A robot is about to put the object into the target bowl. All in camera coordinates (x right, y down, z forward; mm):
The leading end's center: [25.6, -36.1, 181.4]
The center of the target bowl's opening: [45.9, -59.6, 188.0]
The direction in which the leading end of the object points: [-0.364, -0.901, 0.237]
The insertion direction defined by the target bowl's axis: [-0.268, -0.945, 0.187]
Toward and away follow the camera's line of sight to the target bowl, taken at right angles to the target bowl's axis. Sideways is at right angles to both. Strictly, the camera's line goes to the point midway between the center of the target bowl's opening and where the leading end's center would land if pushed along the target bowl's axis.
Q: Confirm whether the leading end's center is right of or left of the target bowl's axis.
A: Left

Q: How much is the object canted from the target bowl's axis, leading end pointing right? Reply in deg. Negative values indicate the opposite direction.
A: -7

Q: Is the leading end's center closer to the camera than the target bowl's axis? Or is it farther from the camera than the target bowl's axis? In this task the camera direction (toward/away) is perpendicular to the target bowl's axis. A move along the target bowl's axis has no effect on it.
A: Closer

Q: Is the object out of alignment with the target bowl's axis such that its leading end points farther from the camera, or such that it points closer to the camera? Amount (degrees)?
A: Farther, 1°
